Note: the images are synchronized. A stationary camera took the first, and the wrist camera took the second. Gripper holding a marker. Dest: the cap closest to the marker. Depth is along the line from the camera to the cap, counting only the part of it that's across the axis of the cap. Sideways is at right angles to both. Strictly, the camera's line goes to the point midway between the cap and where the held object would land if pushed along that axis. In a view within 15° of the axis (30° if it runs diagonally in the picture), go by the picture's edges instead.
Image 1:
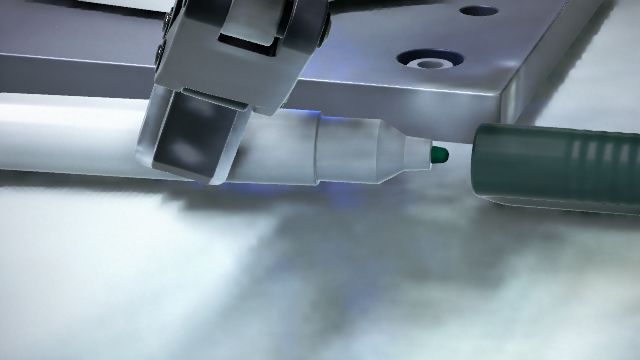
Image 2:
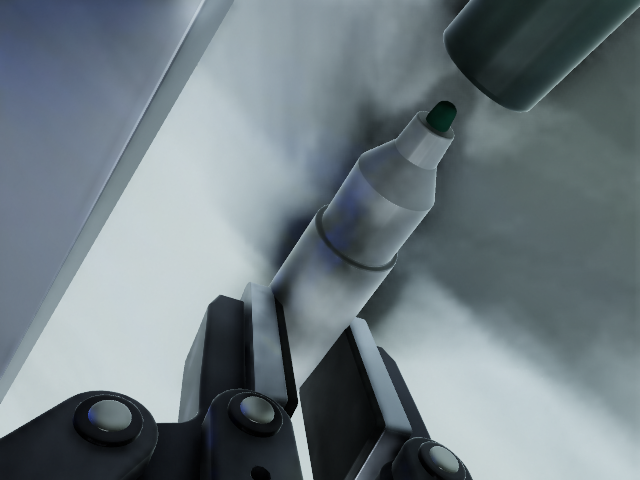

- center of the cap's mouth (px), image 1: (478, 159)
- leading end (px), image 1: (448, 155)
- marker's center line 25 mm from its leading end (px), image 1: (341, 149)
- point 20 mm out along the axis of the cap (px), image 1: (393, 152)
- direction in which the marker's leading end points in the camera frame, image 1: [0.99, 0.06, -0.13]
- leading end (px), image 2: (450, 103)
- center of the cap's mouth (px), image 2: (485, 71)
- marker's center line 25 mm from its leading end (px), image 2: (371, 216)
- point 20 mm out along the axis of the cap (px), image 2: (401, 160)
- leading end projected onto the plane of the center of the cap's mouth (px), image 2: (483, 69)
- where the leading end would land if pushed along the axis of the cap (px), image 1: (478, 157)
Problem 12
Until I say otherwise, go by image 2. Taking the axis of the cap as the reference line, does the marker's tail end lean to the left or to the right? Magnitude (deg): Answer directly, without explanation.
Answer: 8° right
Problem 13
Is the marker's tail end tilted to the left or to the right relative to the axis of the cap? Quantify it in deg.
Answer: 8° right
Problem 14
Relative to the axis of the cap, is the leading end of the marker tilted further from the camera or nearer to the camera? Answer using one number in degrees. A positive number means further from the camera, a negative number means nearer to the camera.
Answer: 1
